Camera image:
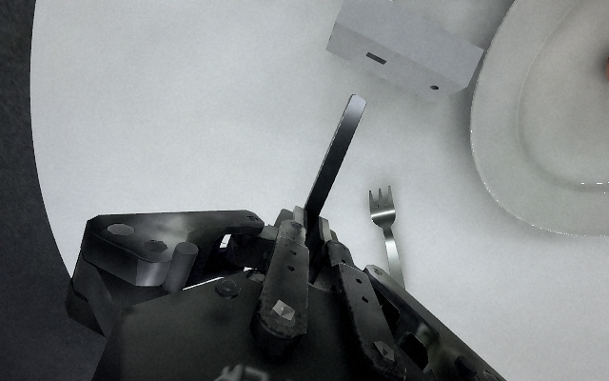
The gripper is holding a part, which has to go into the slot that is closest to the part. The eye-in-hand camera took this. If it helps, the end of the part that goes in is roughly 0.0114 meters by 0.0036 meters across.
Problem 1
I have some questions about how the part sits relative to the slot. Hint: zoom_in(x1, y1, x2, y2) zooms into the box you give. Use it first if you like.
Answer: zoom_in(280, 0, 430, 150)
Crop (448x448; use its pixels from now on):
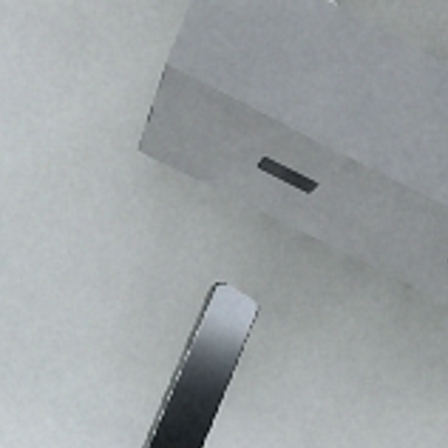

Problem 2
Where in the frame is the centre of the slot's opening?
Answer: [287, 175]

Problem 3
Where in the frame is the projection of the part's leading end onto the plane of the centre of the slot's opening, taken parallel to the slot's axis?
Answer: [291, 166]

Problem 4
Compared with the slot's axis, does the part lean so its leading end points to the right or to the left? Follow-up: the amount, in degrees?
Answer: 0°

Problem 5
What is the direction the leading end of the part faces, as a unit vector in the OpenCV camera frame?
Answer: [0.40, -0.92, 0.00]

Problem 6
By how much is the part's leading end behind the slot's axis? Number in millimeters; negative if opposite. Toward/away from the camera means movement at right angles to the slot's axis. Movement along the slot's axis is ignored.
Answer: -3.7

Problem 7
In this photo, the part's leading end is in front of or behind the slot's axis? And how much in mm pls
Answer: In front, 3.7 mm

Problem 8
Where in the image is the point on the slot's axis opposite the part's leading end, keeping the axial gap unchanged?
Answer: [234, 299]

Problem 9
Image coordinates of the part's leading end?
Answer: [236, 293]

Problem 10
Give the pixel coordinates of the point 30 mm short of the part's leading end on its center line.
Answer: [179, 426]

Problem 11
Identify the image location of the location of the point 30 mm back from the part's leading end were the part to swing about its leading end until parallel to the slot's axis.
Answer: [178, 427]

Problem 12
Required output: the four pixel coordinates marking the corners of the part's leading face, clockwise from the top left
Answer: [211, 282], [218, 278], [261, 304], [254, 308]

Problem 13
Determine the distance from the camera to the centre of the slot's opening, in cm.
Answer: 18.4 cm

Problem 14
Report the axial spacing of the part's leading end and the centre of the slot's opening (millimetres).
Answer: 27.7 mm

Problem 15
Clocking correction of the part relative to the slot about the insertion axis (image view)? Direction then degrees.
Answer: CCW 11 deg

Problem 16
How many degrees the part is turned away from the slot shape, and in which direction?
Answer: 11° clockwise
